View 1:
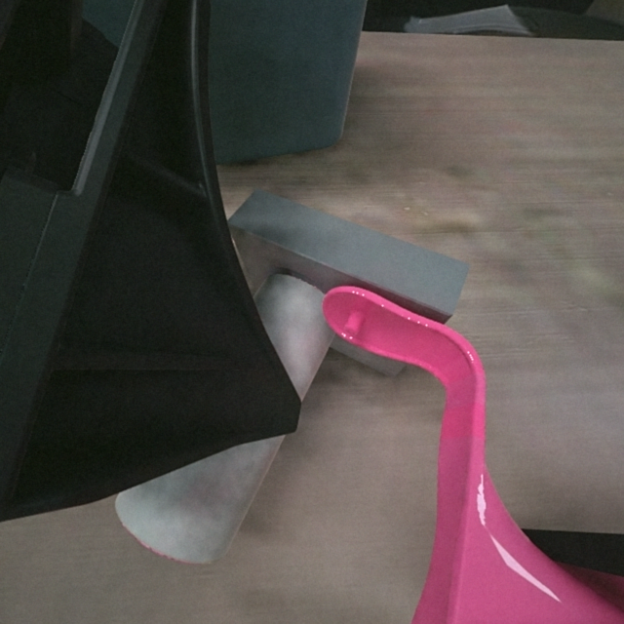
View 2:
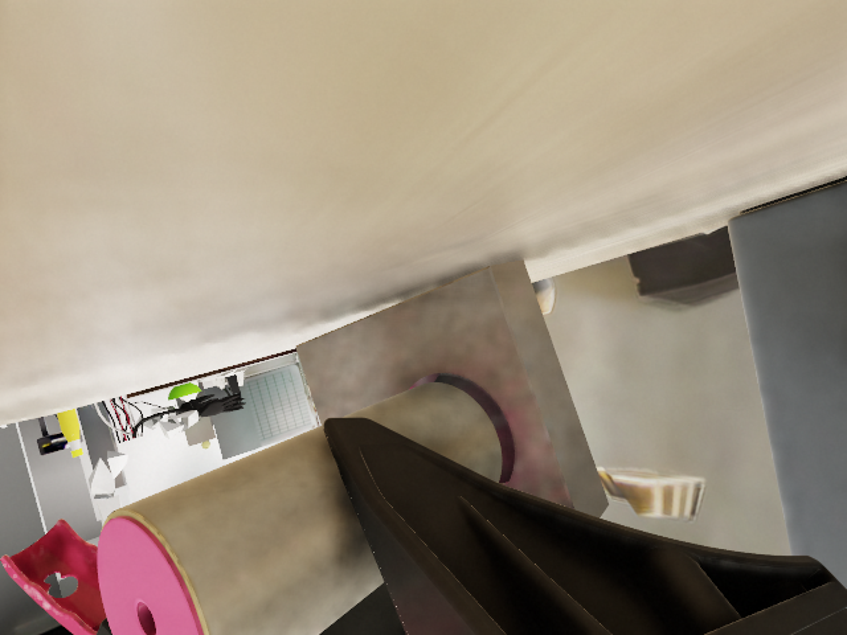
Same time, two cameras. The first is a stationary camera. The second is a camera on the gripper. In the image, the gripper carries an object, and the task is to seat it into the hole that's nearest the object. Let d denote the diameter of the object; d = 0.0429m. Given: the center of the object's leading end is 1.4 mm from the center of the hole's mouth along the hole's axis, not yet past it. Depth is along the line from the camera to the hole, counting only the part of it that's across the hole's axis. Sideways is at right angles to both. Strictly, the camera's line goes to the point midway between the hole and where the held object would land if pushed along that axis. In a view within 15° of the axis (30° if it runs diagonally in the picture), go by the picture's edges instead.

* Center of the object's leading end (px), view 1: (303, 301)
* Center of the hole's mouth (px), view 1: (301, 298)
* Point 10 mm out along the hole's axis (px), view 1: (291, 314)
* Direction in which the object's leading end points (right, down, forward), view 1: [0.45, -0.81, 0.39]
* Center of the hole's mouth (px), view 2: (452, 439)
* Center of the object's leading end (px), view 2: (446, 444)
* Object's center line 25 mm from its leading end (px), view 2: (398, 472)
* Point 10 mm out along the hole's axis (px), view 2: (435, 450)
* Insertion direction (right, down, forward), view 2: [0.57, -0.16, 0.80]
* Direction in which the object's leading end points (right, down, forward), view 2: [0.60, -0.15, 0.78]
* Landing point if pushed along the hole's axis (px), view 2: (449, 443)
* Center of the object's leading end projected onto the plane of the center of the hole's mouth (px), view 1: (304, 299)

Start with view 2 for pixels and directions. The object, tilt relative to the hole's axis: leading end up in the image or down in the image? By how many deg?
1° down

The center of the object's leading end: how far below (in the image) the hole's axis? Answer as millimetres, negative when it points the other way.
0

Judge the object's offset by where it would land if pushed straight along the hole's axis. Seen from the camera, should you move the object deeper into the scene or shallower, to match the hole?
Shallower

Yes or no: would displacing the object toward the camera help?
Yes

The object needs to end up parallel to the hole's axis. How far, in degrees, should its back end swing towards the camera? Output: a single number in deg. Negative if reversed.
+2

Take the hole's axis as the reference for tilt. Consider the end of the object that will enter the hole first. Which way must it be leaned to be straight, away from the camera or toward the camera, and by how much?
Away from the camera, 2°
